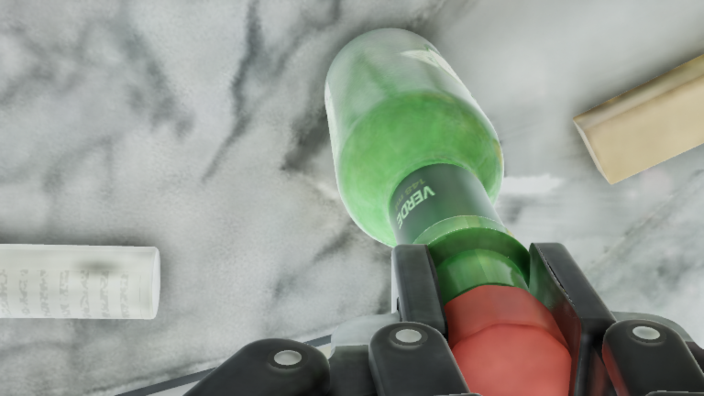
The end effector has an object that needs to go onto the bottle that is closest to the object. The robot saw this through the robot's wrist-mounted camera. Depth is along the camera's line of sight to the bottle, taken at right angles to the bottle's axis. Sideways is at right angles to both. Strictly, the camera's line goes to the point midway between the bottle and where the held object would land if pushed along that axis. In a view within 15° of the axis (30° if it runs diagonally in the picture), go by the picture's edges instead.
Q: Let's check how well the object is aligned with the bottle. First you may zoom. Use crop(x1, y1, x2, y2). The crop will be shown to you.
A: crop(390, 186, 600, 396)
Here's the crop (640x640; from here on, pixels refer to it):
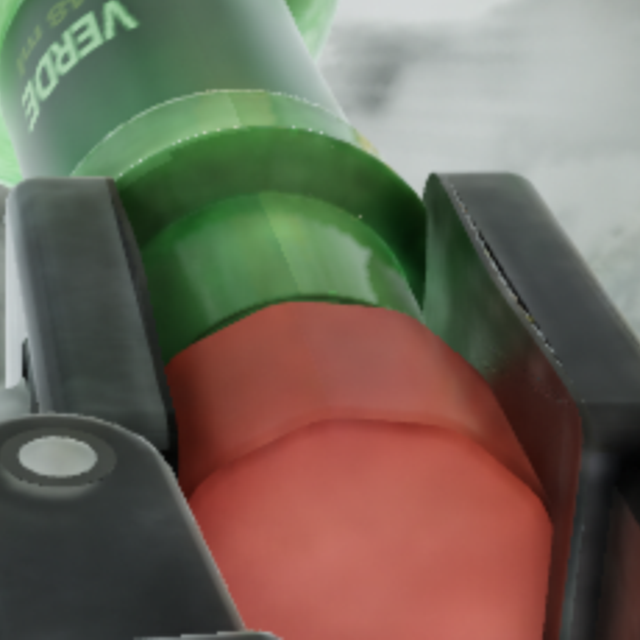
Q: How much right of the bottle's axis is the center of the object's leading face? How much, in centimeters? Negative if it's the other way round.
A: -0.01
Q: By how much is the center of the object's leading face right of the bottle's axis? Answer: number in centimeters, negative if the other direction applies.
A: -0.01
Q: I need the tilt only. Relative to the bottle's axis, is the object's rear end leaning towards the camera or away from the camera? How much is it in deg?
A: Towards, 5°
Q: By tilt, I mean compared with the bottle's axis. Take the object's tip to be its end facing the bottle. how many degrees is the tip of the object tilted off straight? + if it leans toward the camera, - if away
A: -5°
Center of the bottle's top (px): x=298, y=439
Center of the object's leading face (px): x=309, y=473
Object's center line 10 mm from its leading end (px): x=342, y=559
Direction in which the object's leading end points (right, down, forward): [-0.03, -0.33, 0.94]
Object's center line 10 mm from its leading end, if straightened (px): x=348, y=570
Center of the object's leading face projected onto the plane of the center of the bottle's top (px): x=297, y=442
